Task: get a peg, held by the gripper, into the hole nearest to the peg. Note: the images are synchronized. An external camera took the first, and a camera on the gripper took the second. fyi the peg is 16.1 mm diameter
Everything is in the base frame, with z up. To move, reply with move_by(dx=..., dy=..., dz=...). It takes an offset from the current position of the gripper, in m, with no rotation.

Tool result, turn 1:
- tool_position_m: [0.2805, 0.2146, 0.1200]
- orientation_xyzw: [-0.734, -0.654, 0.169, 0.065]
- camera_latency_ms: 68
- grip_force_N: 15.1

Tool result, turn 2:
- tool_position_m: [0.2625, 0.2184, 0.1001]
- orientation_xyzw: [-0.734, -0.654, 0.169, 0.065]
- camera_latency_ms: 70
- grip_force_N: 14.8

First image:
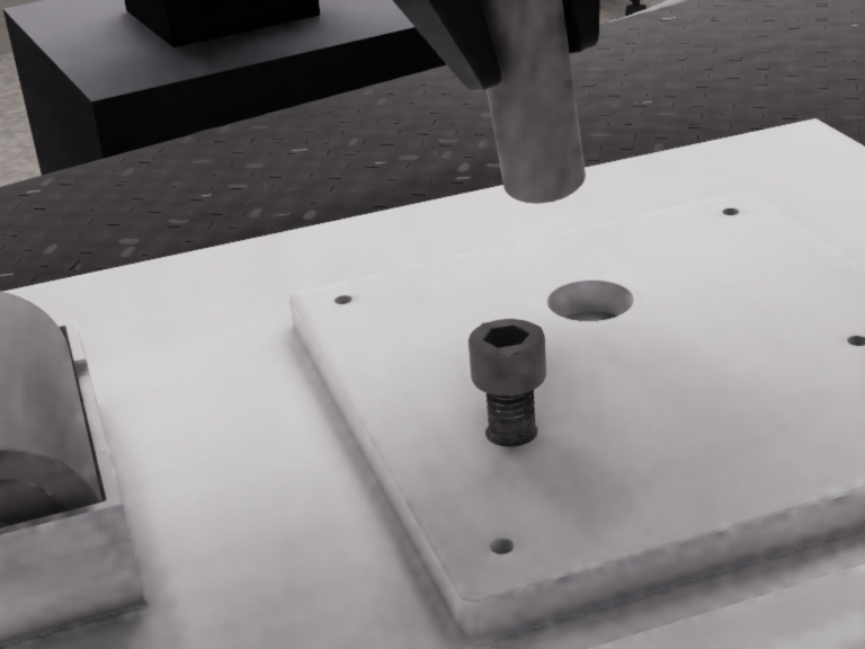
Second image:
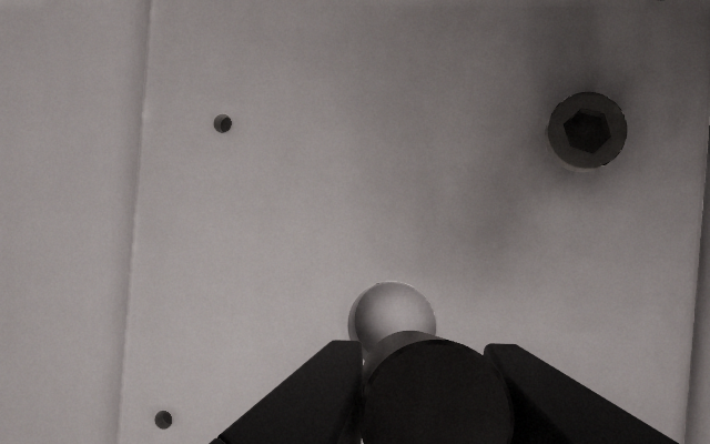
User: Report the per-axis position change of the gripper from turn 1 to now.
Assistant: [-0.0180, 0.0038, -0.0199]
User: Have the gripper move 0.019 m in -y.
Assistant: move_by(dx=0.0000, dy=-0.0190, dz=0.0000)
